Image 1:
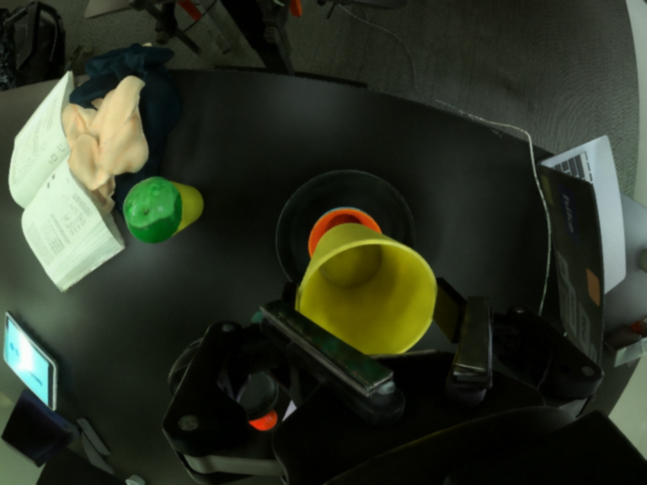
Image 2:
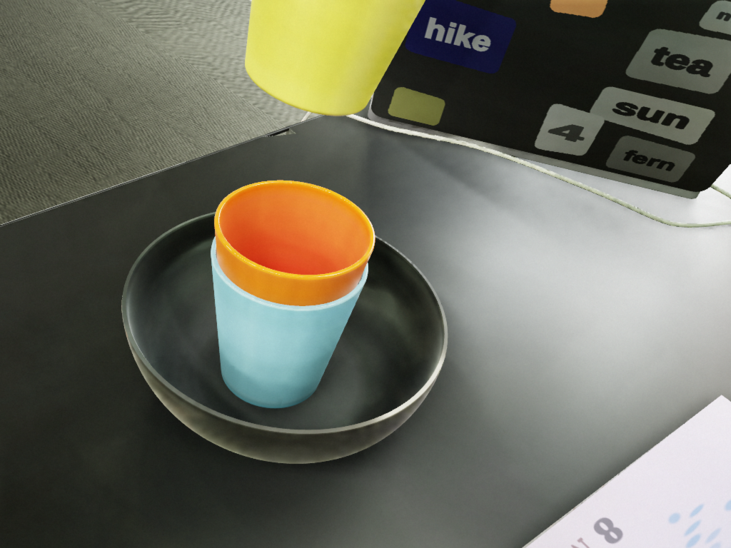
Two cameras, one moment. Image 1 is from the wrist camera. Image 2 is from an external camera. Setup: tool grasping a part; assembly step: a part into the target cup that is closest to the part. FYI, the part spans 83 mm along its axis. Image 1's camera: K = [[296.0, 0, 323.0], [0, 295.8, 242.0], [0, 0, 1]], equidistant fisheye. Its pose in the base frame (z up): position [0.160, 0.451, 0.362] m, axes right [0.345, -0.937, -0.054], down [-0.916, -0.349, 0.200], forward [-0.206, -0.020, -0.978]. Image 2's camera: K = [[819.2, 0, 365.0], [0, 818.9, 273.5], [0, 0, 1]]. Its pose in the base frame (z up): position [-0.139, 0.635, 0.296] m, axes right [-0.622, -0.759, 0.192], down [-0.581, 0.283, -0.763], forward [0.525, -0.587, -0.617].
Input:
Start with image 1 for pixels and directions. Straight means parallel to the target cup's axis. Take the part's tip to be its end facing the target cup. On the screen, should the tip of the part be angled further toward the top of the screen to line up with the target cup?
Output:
No

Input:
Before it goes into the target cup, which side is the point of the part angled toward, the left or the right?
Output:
It's angled toward the left.

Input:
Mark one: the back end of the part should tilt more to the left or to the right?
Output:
left

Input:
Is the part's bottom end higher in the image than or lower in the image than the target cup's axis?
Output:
higher

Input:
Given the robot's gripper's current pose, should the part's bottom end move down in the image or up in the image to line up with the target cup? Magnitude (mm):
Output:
down, 7.6 mm

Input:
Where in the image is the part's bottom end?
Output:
(349, 256)

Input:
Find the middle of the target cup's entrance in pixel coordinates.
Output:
(346, 246)

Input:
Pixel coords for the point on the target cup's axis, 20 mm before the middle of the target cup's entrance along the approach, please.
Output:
(346, 251)

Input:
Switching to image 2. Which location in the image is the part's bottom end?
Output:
(306, 84)

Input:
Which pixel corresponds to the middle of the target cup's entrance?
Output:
(296, 225)

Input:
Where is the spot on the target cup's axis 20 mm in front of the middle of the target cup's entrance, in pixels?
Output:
(302, 191)

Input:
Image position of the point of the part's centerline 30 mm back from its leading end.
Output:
(327, 19)

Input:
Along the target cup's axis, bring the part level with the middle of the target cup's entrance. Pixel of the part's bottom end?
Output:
(284, 218)

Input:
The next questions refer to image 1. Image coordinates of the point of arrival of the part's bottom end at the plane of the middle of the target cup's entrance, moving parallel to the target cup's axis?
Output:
(347, 239)

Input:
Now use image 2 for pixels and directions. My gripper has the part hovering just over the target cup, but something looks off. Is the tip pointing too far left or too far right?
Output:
Too far left.

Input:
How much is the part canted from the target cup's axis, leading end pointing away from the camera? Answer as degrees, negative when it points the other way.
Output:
-2.3

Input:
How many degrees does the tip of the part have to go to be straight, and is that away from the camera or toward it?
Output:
2.3°, away from the camera
